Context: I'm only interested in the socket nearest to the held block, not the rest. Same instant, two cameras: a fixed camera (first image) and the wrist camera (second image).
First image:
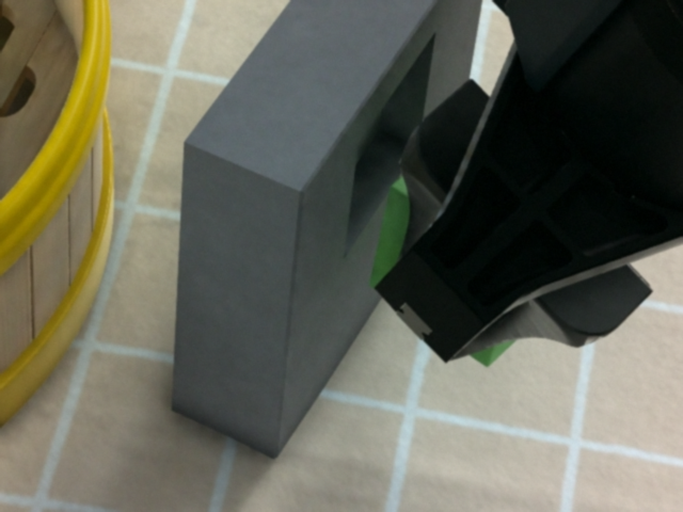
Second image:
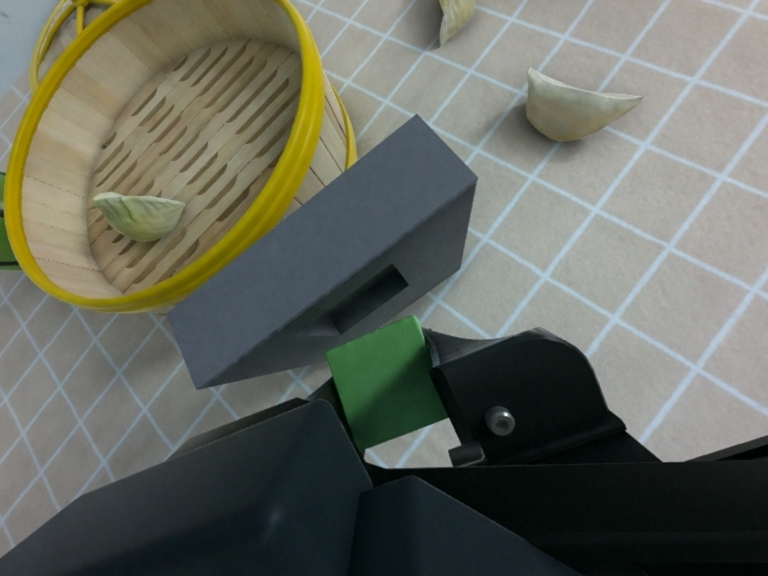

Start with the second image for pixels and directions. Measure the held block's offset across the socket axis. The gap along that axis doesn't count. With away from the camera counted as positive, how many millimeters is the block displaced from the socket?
9 mm

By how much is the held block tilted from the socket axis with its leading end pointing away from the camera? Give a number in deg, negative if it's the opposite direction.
-4

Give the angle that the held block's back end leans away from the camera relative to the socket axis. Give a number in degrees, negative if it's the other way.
4

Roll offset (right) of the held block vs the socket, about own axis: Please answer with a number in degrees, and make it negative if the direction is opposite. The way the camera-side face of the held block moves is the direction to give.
2

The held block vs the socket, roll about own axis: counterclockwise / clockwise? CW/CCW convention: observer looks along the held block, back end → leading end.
clockwise

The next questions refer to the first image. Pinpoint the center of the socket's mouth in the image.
(389, 145)

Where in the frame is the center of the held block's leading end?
(424, 196)

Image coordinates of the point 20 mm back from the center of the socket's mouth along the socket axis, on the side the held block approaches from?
(470, 179)

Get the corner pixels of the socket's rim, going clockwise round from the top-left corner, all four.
(436, 30), (418, 146), (343, 259), (357, 144)

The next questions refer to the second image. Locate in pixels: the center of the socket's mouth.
(360, 306)

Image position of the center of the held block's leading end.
(377, 333)

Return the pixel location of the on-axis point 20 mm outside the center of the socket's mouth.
(389, 350)

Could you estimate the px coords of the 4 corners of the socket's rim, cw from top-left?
(293, 336), (392, 262), (409, 285), (340, 335)

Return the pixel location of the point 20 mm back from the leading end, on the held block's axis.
(395, 381)

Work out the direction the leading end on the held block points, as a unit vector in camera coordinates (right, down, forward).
[-0.37, -0.90, 0.22]

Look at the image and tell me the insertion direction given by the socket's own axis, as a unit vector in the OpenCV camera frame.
[-0.55, -0.79, 0.27]

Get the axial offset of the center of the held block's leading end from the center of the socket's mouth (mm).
11

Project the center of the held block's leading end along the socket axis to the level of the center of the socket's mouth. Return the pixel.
(363, 311)

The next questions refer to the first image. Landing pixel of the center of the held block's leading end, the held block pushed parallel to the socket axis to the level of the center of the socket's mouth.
(381, 178)
